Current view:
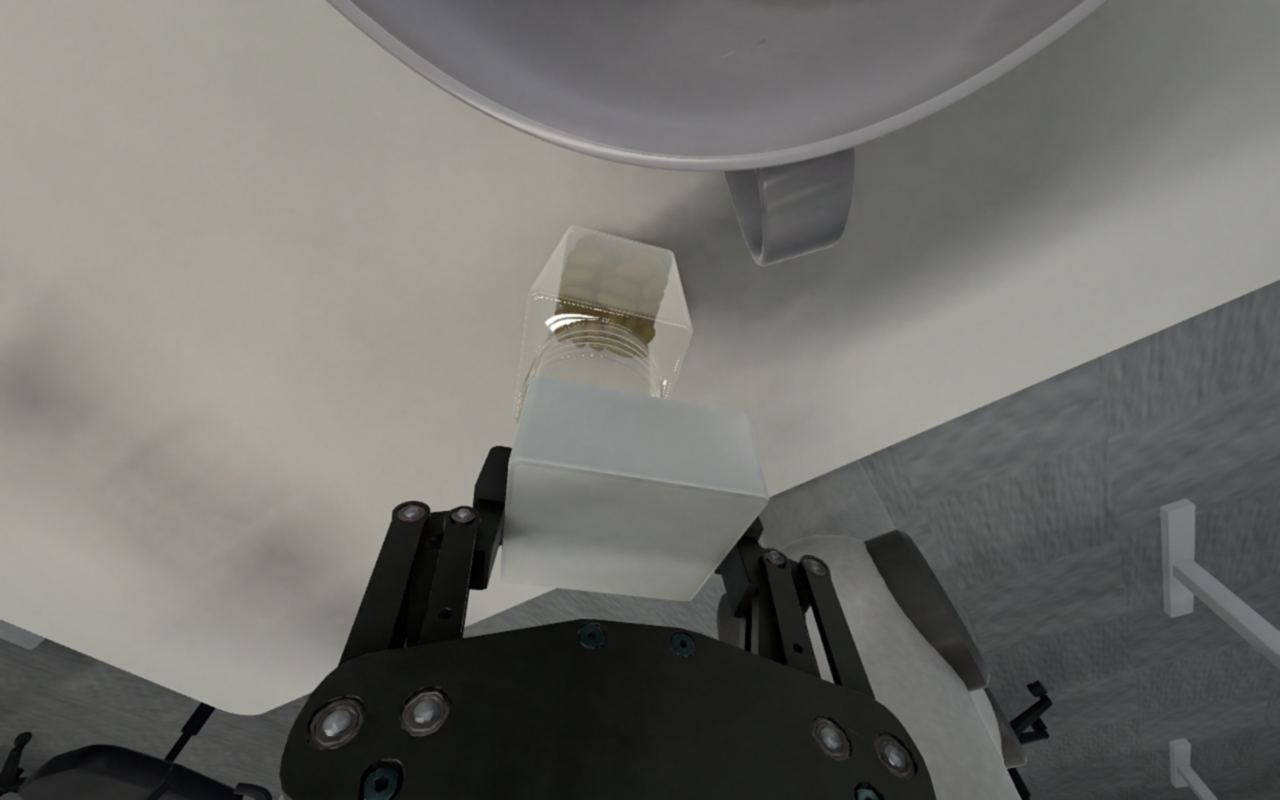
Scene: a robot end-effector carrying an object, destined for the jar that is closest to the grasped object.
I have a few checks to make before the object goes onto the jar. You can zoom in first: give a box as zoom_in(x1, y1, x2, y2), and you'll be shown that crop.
zoom_in(400, 260, 820, 680)
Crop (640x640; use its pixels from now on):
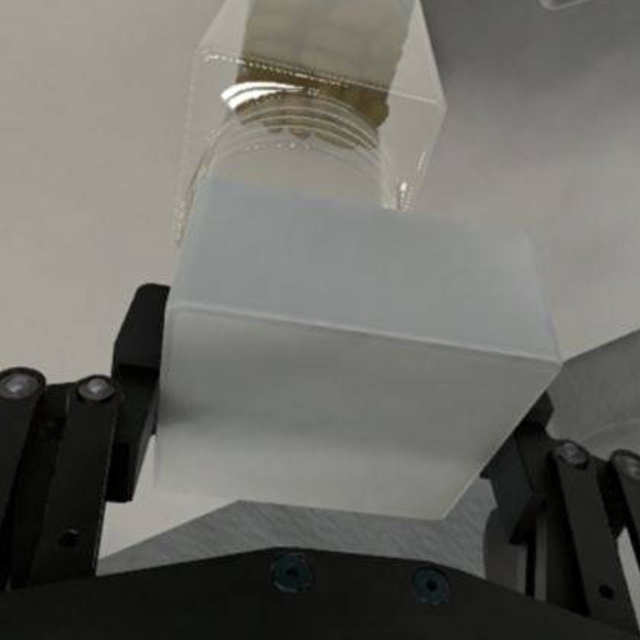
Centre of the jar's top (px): (291, 238)
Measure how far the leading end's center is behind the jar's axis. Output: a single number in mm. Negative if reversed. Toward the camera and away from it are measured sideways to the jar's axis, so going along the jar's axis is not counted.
2.5
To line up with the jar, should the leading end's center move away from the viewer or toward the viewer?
Toward
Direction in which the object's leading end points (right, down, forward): [0.00, -0.69, 0.72]
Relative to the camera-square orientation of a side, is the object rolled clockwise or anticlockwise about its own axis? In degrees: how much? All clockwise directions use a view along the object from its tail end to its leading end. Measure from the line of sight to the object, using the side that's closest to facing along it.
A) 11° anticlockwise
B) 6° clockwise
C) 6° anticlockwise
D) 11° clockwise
D
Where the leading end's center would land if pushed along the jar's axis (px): (340, 253)
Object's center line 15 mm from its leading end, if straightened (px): (334, 368)
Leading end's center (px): (337, 311)
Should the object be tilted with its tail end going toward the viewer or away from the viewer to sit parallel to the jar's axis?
Toward
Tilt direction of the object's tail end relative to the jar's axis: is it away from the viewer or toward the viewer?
Away
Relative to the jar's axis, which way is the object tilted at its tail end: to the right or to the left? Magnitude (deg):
1° right
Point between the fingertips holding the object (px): (332, 366)
